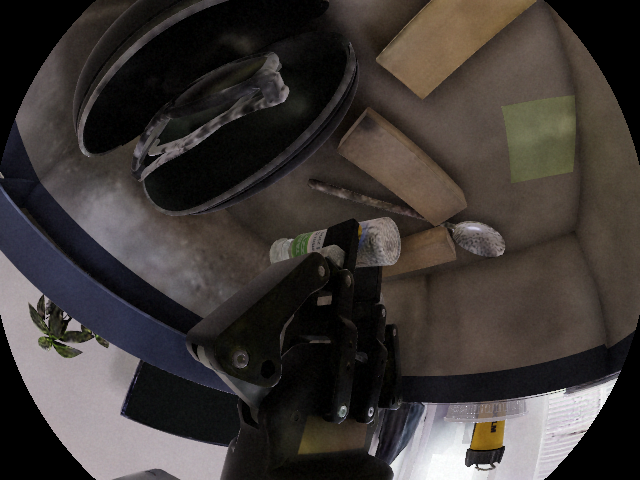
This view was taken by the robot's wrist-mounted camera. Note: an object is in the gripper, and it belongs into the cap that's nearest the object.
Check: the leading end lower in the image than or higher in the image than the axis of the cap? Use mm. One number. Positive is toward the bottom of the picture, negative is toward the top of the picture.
-0.5
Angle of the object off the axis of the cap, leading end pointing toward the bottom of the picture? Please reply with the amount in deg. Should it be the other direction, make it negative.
-8.7
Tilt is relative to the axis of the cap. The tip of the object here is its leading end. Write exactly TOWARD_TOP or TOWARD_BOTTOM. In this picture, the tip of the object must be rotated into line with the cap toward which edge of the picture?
TOWARD_BOTTOM
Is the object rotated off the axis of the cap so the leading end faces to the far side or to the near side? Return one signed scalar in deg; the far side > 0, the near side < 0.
5.8
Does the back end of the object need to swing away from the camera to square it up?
Yes
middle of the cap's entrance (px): (294, 254)
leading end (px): (299, 252)
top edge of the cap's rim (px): (288, 239)
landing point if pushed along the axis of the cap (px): (294, 254)
